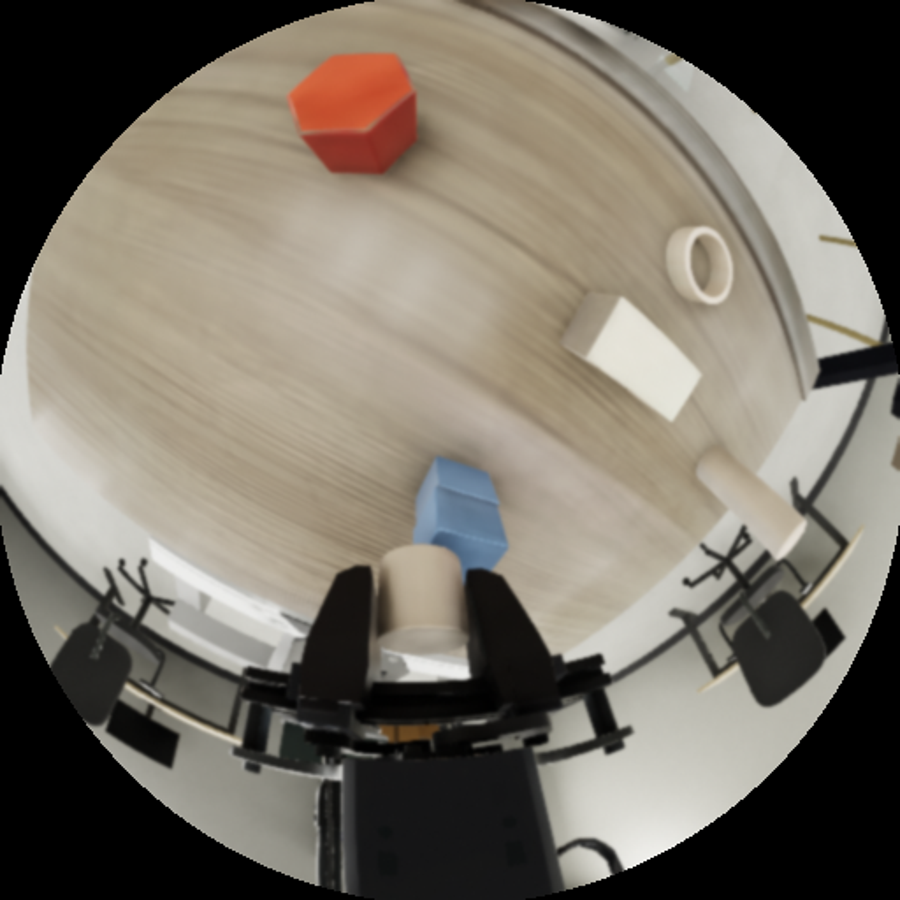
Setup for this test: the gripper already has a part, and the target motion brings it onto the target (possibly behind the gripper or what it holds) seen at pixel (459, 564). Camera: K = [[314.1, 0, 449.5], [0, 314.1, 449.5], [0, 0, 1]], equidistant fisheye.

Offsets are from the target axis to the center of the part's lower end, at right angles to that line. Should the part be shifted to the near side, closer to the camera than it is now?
No
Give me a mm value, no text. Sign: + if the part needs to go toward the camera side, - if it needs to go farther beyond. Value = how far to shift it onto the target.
-6.1
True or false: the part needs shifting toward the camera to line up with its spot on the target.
False
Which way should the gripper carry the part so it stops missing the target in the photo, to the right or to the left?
It should carry it to the right.
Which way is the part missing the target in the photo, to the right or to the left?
It's missing it to the left.
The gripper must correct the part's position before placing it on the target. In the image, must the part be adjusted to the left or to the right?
To the right
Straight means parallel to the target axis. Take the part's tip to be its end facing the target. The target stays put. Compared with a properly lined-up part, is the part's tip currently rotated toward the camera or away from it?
The tip is rotated 8° toward the camera.
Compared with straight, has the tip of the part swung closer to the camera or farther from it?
closer
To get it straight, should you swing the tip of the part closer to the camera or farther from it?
farther
